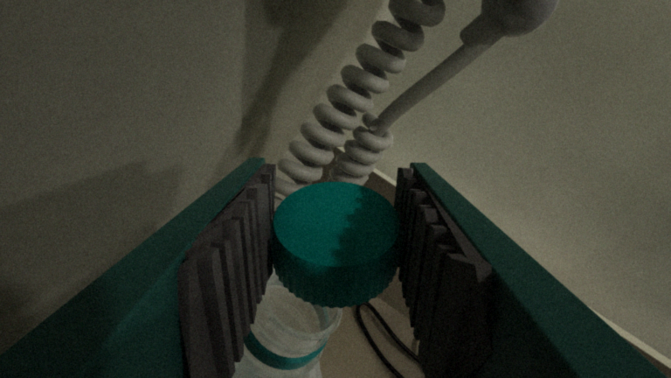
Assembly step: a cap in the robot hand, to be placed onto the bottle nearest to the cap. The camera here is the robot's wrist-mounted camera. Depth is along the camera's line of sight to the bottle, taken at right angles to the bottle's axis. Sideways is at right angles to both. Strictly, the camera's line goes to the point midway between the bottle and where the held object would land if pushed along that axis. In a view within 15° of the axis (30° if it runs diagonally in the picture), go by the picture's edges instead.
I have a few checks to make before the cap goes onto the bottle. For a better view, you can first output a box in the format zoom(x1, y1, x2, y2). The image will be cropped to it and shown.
zoom(190, 118, 450, 378)
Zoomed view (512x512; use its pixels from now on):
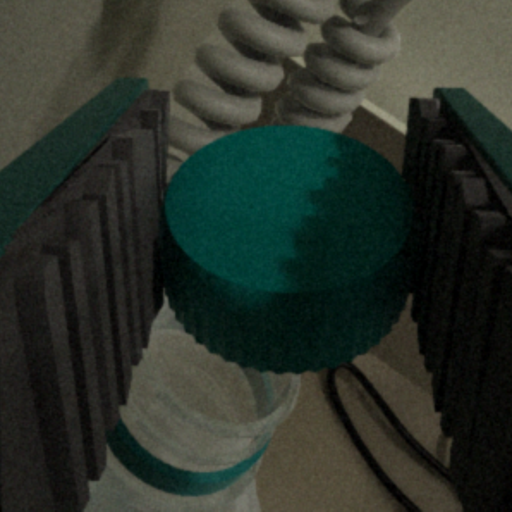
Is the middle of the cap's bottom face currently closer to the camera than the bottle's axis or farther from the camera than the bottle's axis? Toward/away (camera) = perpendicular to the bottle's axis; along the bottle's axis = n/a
Closer
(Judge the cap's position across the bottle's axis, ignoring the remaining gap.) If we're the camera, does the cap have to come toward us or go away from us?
away from us
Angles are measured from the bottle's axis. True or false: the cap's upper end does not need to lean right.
false
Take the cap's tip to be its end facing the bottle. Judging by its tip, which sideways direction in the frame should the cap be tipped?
Left
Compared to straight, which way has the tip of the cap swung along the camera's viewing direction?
Away from the camera
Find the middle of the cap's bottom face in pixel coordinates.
[286, 264]
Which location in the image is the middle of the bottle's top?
[224, 344]
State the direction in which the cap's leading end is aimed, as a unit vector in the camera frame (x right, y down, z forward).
[-0.03, 0.81, 0.59]
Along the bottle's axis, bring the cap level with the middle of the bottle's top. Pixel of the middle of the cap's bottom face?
[216, 360]
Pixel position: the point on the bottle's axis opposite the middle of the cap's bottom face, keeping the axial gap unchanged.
[292, 249]
